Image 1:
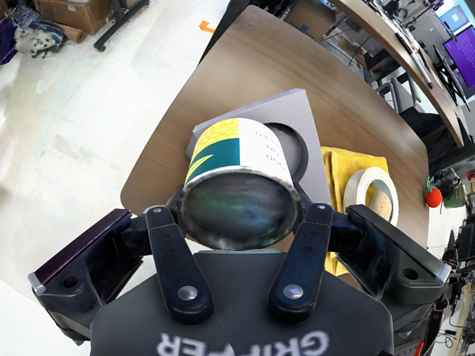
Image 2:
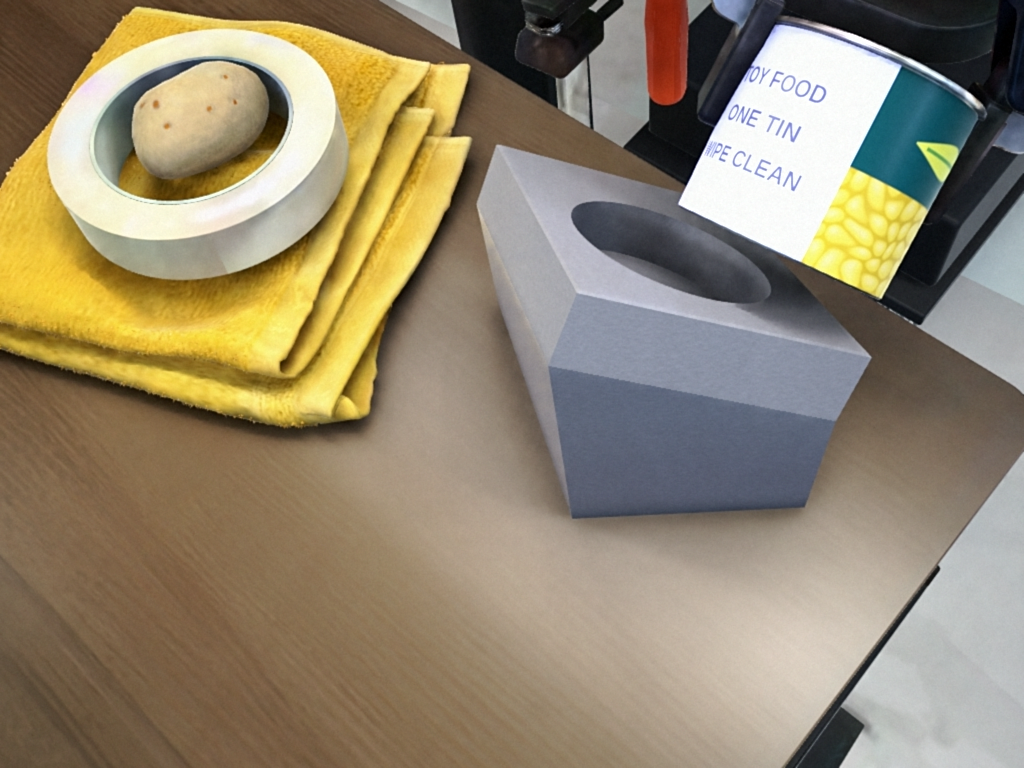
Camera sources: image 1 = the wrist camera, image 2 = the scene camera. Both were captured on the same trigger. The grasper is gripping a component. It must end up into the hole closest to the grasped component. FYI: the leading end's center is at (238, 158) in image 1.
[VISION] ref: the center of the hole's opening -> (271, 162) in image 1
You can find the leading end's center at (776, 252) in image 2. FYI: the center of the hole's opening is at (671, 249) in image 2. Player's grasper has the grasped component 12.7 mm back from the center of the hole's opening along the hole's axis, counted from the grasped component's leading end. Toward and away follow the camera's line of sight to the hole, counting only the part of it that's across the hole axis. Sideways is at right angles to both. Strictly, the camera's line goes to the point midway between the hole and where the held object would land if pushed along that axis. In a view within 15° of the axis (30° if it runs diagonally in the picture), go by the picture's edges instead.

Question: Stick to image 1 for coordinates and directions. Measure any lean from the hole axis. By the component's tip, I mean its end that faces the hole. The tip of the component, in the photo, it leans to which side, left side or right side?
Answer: right
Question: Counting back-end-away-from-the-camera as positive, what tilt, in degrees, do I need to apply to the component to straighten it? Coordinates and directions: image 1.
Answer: -12 degrees
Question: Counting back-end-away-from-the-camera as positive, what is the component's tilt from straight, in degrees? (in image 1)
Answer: 12 degrees
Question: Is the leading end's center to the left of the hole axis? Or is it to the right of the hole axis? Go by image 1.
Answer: left
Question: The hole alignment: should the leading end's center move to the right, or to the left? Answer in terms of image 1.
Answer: right
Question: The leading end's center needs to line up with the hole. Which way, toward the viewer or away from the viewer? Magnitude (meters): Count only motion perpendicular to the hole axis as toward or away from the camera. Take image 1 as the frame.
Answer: 0.0188 m away
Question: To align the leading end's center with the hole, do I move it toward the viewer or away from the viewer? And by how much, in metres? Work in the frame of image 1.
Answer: 0.0188 m away
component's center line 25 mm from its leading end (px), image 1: (238, 180)
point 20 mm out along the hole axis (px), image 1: (277, 171)
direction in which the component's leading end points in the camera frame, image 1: [0.00, -0.63, 0.78]
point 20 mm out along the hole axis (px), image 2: (697, 188)
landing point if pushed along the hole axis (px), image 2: (758, 291)
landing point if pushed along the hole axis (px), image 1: (236, 153)
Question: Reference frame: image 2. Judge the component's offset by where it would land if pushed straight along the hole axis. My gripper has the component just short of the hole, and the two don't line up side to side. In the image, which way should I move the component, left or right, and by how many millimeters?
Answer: Left, 28.3 mm
